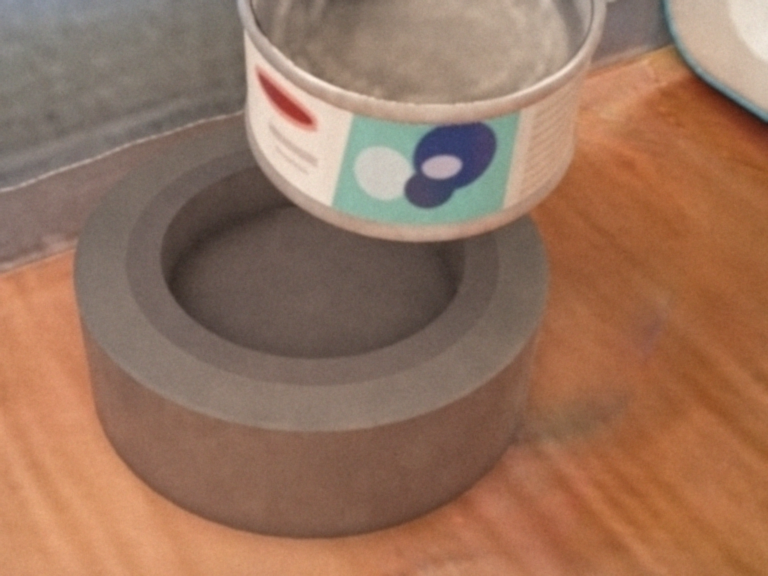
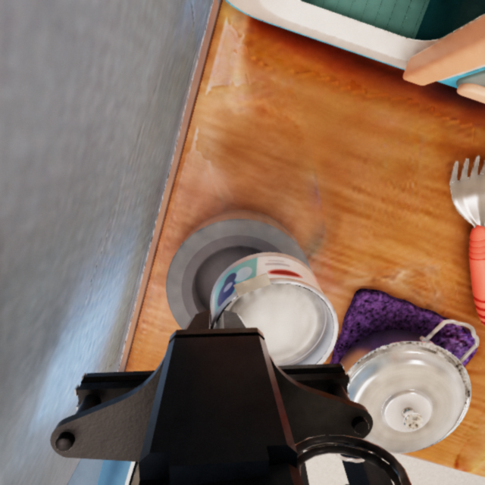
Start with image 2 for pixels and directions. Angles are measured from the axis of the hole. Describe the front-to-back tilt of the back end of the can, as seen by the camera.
Leaning away from the camera
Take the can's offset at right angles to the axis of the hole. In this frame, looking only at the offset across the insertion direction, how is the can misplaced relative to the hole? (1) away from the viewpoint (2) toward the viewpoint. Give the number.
2
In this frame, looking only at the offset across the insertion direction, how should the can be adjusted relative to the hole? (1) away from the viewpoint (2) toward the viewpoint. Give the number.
1
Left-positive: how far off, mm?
-16.7 mm
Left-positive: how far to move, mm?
16.7 mm
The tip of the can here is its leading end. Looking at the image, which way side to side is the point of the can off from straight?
Left
